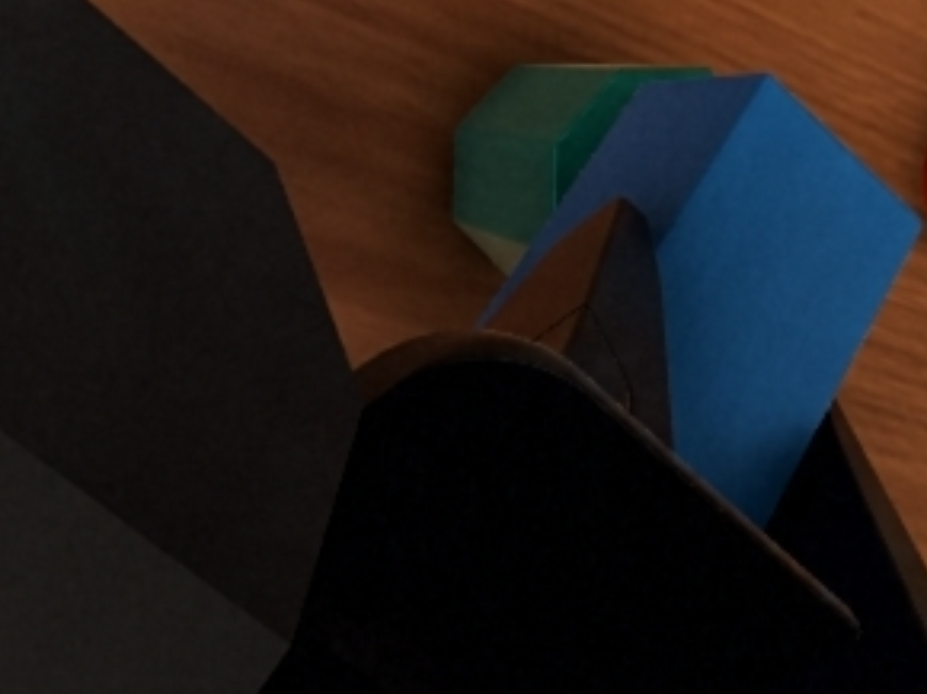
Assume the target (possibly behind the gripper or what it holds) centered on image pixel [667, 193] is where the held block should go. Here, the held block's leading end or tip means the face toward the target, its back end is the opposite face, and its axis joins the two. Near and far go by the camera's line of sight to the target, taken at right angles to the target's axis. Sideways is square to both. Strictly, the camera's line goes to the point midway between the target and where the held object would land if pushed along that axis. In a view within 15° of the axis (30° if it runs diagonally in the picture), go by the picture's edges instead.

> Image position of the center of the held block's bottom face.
x=589, y=343

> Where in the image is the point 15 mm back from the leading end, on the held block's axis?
x=651, y=360

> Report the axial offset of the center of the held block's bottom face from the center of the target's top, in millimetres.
16.9

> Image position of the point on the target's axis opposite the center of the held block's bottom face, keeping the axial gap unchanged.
x=729, y=206

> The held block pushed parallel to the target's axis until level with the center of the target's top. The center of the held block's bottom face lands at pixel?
x=536, y=318

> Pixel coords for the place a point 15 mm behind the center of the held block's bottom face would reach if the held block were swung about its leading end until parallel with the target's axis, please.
x=646, y=369

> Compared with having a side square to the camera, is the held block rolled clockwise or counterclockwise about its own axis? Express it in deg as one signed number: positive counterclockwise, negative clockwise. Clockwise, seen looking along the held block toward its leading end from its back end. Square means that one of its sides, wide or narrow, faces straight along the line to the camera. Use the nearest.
-21

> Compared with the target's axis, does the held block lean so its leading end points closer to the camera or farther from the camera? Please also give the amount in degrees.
1° closer

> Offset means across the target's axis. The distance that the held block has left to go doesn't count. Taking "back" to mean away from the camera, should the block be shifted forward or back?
back

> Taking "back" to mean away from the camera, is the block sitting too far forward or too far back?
too far forward

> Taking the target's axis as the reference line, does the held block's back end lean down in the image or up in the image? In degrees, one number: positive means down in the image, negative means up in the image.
-4

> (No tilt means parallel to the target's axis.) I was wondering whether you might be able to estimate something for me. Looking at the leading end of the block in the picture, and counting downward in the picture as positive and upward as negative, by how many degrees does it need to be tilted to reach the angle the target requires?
-4°

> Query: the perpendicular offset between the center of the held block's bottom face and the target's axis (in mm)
25.0
